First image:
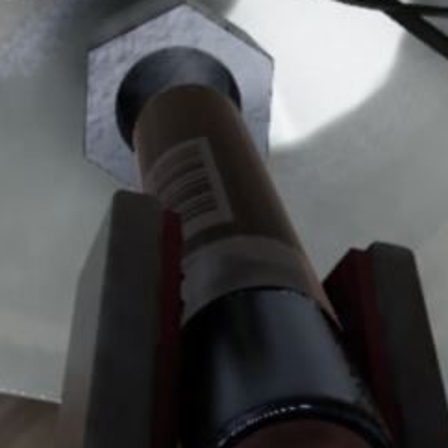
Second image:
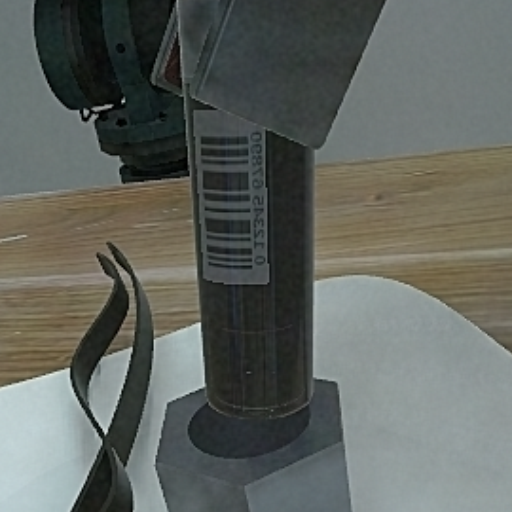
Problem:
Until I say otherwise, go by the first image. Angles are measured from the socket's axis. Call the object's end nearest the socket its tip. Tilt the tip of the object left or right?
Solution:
Right

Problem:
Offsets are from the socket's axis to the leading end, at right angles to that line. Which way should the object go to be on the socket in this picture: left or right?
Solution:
left

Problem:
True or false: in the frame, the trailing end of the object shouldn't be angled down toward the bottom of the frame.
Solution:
True

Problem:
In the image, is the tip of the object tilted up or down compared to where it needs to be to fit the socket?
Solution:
up

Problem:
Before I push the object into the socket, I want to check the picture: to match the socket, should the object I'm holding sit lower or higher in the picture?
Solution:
higher

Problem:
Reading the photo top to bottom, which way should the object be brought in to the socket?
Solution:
Toward the top
